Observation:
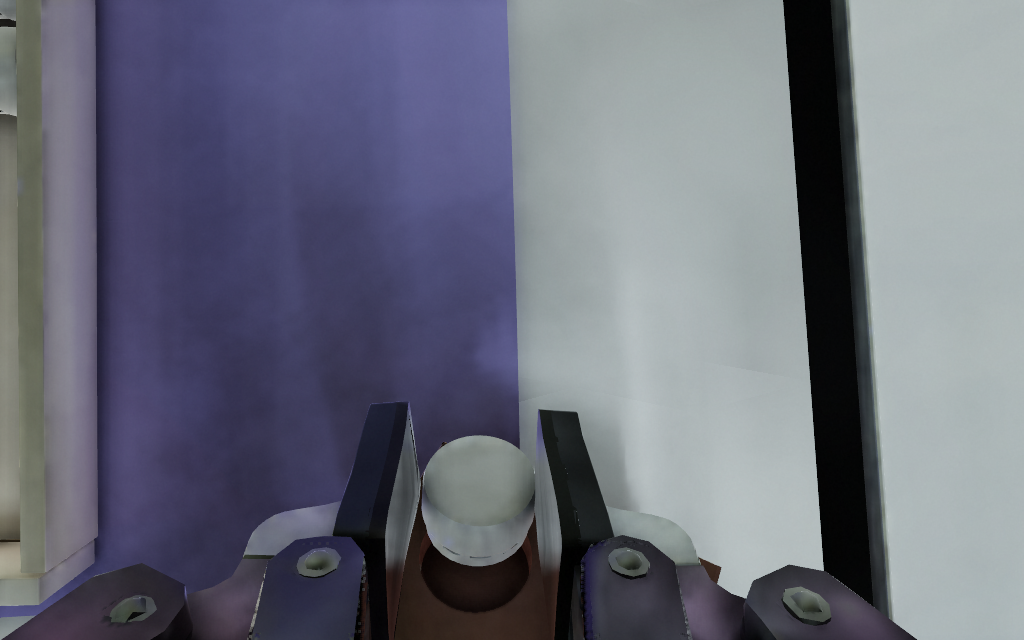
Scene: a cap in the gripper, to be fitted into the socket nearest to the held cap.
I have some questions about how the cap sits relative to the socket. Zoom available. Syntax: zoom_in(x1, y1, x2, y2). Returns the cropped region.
zoom_in(370, 430, 580, 640)
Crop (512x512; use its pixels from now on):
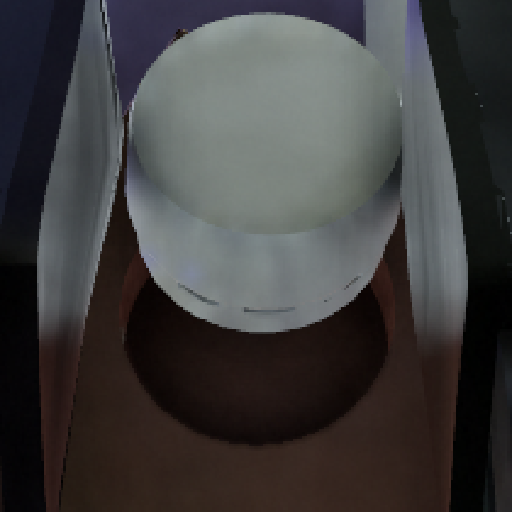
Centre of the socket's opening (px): (258, 304)
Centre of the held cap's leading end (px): (262, 218)
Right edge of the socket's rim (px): (395, 309)
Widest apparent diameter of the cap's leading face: 253 px
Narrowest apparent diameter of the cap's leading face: 216 px
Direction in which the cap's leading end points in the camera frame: [-0.07, 0.77, 0.64]
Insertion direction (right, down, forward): [-0.06, 0.67, 0.74]
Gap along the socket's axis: 8.2 mm
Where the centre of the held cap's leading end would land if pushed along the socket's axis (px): (260, 262)
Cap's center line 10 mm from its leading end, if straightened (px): (265, 159)
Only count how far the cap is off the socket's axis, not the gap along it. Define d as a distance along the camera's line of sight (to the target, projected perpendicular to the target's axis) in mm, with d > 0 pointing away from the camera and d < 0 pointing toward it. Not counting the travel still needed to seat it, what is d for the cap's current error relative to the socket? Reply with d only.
3.7
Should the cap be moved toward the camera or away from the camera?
toward the camera
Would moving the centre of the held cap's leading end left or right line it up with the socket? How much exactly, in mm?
0.0 mm
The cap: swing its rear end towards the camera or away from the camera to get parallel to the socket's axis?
Towards
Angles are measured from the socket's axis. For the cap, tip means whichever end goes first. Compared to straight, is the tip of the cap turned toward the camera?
Yes
